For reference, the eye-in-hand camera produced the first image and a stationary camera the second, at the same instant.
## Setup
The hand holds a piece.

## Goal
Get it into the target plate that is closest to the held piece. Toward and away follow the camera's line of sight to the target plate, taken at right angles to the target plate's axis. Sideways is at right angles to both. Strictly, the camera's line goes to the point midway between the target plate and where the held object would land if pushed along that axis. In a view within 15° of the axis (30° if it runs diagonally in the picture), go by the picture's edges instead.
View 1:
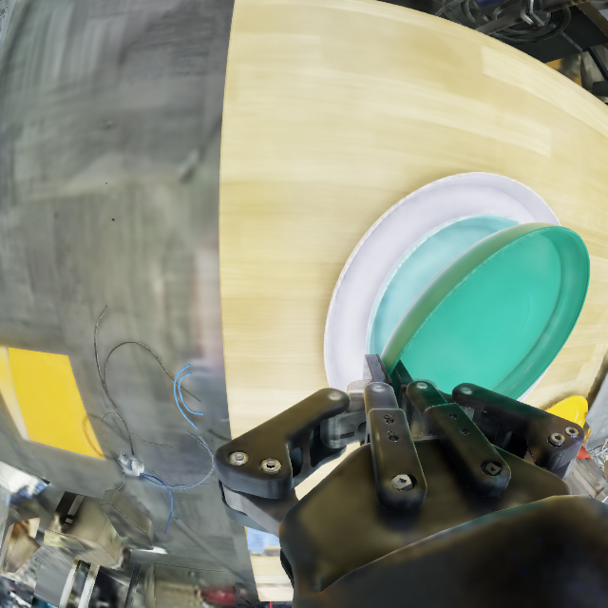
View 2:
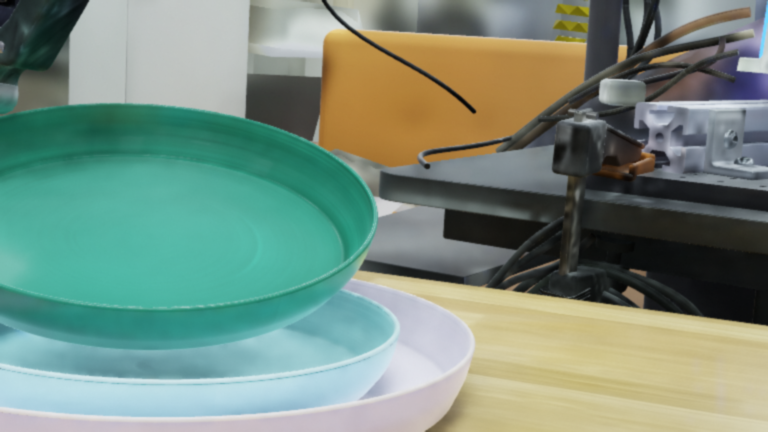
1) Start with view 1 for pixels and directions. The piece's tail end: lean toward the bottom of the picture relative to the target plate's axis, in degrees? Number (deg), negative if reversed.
7
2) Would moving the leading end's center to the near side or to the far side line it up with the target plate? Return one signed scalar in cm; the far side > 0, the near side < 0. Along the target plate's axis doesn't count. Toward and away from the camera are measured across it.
1.89
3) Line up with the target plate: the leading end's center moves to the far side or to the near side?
far side
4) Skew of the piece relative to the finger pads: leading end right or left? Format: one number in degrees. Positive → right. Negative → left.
-17
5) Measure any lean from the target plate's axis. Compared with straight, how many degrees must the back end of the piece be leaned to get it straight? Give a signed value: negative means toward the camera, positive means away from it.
-16°
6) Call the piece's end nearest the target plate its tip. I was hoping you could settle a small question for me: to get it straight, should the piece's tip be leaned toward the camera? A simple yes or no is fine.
No
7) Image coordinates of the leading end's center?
(482, 338)
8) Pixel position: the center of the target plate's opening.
(478, 334)
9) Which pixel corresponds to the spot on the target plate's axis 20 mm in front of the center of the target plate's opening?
(492, 345)
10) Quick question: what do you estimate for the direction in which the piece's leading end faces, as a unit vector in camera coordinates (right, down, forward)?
[-0.24, -0.56, 0.79]
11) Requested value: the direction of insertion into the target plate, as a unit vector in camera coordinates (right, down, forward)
[-0.09, -0.35, 0.93]
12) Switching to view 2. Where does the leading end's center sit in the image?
(144, 242)
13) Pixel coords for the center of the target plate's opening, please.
(166, 313)
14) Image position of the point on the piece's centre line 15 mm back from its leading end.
(145, 208)
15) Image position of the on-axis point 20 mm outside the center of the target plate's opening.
(167, 263)
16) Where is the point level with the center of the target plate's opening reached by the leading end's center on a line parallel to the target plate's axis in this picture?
(142, 303)
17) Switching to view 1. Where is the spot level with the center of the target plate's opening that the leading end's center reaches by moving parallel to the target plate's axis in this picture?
(464, 323)
